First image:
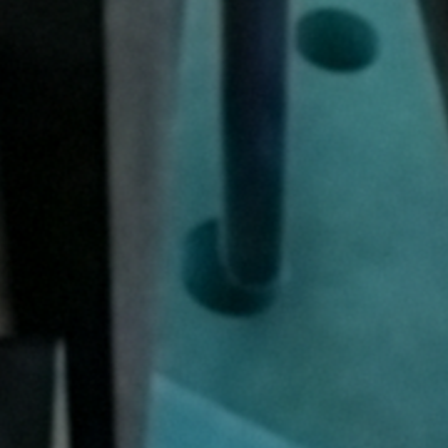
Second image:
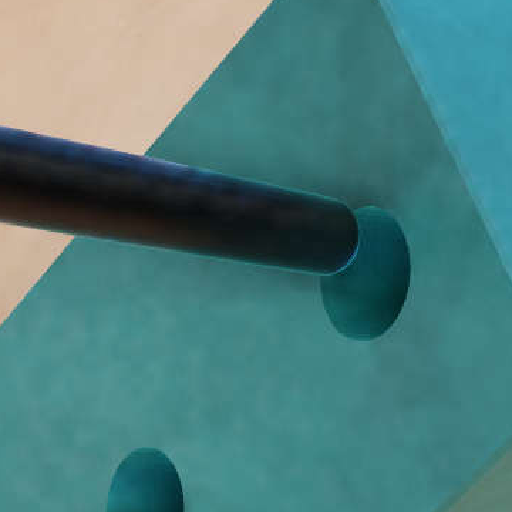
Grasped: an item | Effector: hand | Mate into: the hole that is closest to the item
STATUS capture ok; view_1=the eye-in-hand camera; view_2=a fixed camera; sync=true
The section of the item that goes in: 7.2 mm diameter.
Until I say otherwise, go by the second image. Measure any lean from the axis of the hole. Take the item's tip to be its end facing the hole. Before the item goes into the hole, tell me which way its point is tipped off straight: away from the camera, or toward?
Away
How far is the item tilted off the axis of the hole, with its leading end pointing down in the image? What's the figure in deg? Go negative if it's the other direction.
3
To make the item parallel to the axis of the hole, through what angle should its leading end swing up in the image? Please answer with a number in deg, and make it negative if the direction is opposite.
3
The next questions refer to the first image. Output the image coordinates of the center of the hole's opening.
(231,264)
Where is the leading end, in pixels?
(252,266)
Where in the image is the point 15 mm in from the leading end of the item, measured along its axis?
(253,143)
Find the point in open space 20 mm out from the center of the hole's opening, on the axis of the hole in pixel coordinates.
(233,91)
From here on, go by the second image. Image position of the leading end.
(342,239)
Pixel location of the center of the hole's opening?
(364,273)
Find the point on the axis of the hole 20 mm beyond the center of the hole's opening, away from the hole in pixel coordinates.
(176,254)
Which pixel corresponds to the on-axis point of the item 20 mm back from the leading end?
(159,205)
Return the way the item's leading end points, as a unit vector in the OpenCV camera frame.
[0.74, 0.15, 0.65]
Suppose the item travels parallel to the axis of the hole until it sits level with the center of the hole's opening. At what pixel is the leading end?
(360,241)
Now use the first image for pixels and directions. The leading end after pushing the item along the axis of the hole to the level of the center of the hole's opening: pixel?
(252,283)
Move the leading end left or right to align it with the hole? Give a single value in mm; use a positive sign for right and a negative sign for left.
-2.1
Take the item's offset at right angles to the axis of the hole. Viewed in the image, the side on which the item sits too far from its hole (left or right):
Right
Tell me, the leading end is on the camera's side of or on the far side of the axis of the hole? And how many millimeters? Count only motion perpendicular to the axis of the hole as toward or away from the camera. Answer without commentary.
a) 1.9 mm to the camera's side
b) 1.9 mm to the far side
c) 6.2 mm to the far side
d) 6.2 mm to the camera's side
a
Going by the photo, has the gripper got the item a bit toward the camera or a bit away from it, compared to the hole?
A bit toward the camera, 1.9 mm.
